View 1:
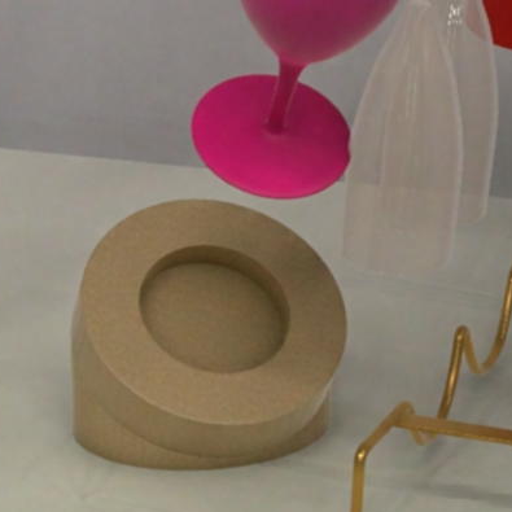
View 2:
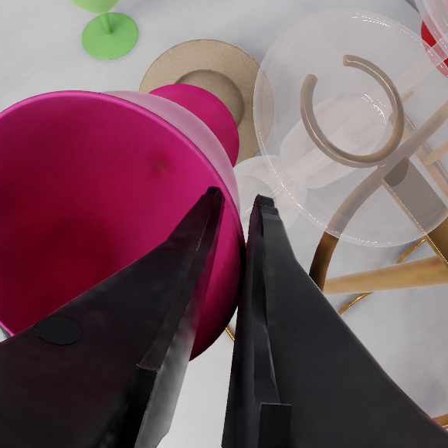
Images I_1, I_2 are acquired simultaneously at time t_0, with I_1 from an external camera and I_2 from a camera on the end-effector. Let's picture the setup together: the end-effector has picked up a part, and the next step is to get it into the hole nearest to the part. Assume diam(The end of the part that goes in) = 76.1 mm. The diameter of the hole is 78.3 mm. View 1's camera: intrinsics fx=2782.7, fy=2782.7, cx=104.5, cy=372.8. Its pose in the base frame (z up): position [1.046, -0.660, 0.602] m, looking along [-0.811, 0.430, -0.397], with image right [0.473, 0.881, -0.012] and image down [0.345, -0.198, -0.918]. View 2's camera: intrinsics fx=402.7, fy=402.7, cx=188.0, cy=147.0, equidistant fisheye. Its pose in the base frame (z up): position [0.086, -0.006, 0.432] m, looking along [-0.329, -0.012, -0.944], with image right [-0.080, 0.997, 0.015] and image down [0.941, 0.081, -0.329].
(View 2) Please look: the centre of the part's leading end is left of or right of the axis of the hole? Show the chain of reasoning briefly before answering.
Leading end at (179, 143), hole at (204, 109)
Gap along the axis ≈ 142.4 mm
Pushed straight in, it lands at (202, 108)
Its miss has a component of 2.0 px left
Scale that way ≈ 1.01 px/mm
Offset = 2.0 / 1.01 = 2.0 mm
Answer: left
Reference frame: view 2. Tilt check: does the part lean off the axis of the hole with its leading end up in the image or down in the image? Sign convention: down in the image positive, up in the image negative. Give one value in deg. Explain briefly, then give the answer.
Leading end at (179, 143)
50 mm back along its center line: (164, 159)
If it were straight, that would be at (164, 166)
The difference has a component of 6.6 px up in the image
At about 1.83 px/mm, that's 6.6 / 1.83 = 3.6 mm
Its rear end leans asin(3.6 / 50) = 4° that way, so its leading end points down in the image
Answer: 4
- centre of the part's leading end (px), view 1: (271, 137)
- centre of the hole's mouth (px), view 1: (214, 308)
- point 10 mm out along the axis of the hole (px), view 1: (218, 297)
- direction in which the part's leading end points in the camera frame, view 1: [-0.13, 0.59, 0.79]
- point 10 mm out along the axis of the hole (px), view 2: (203, 110)
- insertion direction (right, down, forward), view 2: [0.14, -0.25, 0.96]
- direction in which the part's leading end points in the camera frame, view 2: [0.14, -0.18, 0.97]
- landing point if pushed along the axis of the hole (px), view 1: (210, 308)
